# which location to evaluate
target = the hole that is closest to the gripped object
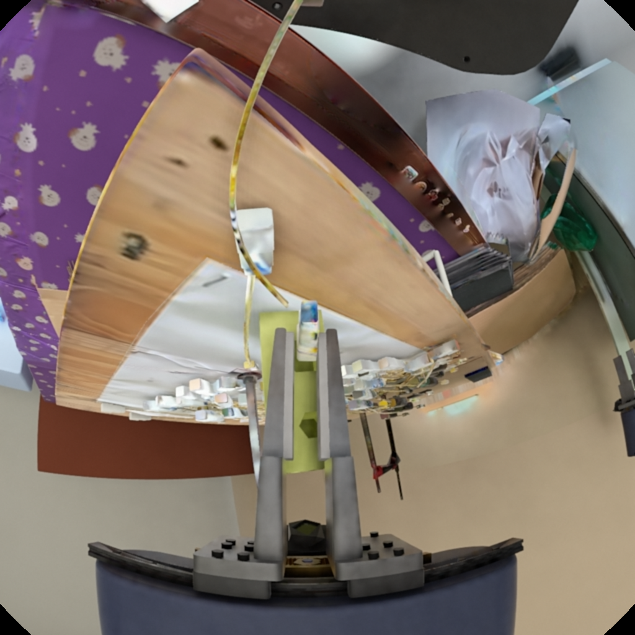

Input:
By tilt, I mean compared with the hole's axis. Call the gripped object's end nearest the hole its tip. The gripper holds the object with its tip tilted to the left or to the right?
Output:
The tip is tilted to the right.

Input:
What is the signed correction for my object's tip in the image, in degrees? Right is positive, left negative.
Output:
-5°

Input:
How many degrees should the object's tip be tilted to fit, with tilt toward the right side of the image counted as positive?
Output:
-5°

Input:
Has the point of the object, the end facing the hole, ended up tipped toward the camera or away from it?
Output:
Toward the camera

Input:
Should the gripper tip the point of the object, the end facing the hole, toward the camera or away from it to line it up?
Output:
Away from it

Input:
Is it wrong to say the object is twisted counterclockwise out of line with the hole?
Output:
Yes

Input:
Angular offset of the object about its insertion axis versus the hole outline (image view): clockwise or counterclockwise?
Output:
clockwise
